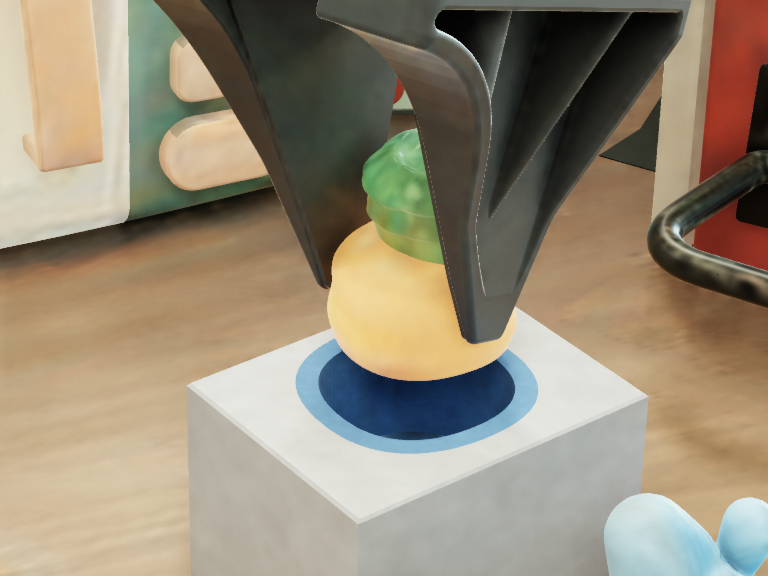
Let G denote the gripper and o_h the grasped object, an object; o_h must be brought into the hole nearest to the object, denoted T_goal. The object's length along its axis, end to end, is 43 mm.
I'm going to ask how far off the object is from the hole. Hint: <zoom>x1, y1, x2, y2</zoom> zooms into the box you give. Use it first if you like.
<zoom>190, 110, 620, 540</zoom>
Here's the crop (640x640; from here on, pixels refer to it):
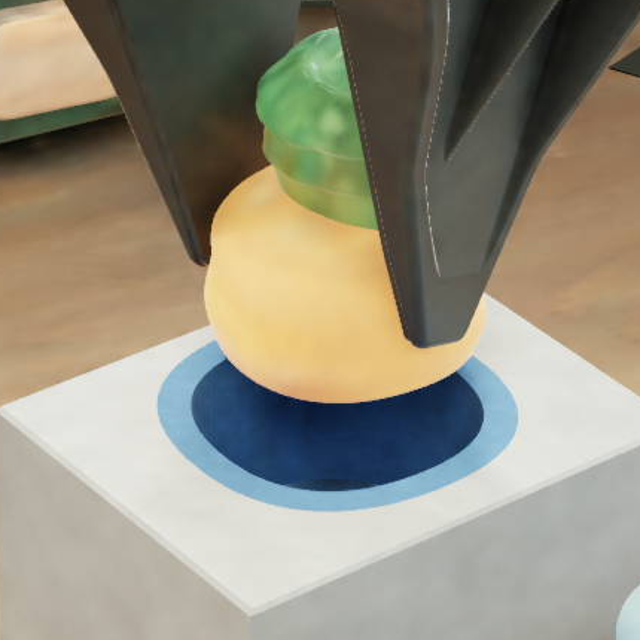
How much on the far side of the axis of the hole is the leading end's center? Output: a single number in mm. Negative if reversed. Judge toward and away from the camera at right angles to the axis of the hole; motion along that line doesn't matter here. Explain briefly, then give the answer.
Leading end at x=341, y=335, hole at x=336, y=407
Gap along the axis ≈ 6.0 mm
Pushed straight in, it lands at x=340, y=371
Its miss has a component of 36.8 px away from the camera
Scale that way ≈ 3.96 px/mm
Offset = 36.8 / 3.96 = 9.3 mm
Answer: 9.3
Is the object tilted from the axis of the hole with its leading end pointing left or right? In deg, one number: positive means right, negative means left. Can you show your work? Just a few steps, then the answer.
Leading end at x=341, y=335
30 mm back along its center line: x=352, y=147
If it were straight, that would be at x=347, y=148
The difference has a component of 5.3 px right
At about 7.39 px/mm, that's 5.3 / 7.39 = 0.7 mm
Its tail end leans asin(0.7 / 30) = 1° that way, so its leading end points left
Answer: -1
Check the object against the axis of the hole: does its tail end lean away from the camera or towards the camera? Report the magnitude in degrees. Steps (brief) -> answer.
Leading end at x=341, y=335
30 mm back along its center line: x=352, y=147
If it were straight, that would be at x=347, y=148
The difference has a component of 1.6 px away from the camera
At about 3.69 px/mm, that's 1.6 / 3.69 = 0.4 mm
Its tail end leans asin(0.4 / 30) = 1° that way, so its leading end points towards the camera
Answer: 1° away
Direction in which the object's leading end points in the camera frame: [-0.04, 0.86, 0.51]
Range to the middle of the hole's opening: 55.4 cm
